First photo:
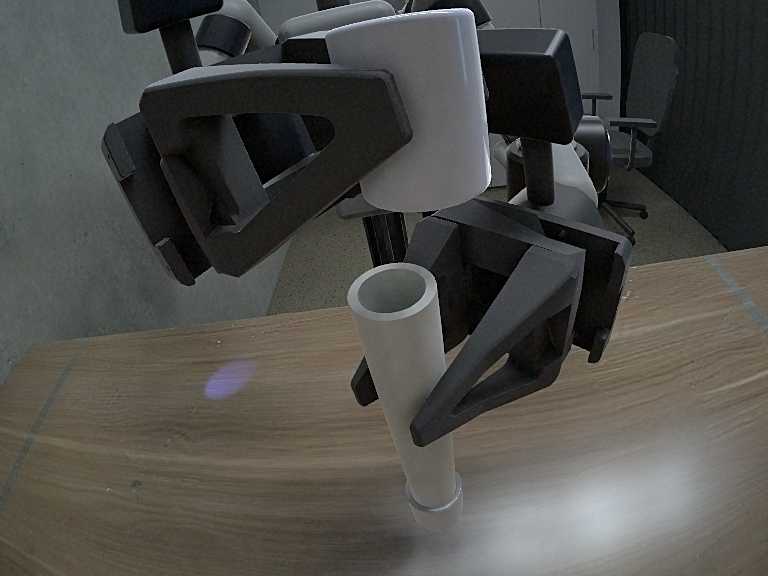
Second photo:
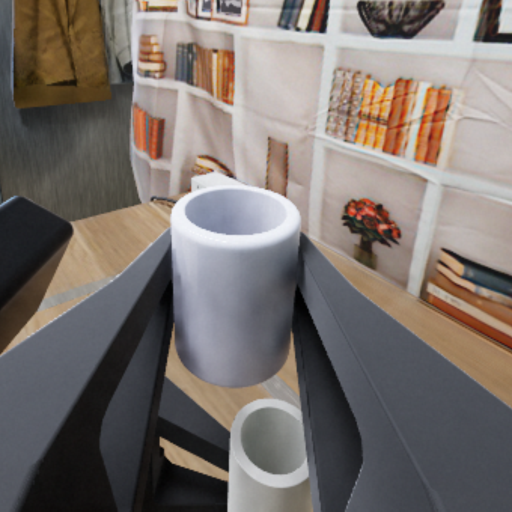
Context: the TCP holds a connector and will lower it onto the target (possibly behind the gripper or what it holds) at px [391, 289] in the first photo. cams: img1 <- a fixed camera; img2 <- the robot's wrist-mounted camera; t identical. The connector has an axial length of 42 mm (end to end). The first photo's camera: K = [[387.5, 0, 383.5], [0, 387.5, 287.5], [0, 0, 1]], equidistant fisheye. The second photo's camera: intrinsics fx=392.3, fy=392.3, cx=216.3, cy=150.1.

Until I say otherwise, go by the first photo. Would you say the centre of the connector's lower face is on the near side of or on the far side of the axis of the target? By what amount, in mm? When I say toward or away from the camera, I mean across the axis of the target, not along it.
5.3 mm to the far side
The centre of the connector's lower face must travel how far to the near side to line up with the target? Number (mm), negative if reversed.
5.3
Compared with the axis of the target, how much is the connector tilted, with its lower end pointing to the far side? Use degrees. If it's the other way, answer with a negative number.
-1
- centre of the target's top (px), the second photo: (274, 437)
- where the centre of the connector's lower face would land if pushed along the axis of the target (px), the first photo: (437, 270)
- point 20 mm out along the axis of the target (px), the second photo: (278, 384)
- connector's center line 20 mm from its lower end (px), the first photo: (414, 108)
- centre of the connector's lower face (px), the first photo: (426, 183)
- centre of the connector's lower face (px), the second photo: (232, 339)
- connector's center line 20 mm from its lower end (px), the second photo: (233, 281)
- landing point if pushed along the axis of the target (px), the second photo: (230, 411)
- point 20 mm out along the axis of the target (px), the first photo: (378, 228)
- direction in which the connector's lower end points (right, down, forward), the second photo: [-0.01, 0.95, 0.31]
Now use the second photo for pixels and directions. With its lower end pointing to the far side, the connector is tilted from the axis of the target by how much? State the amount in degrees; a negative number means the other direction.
1
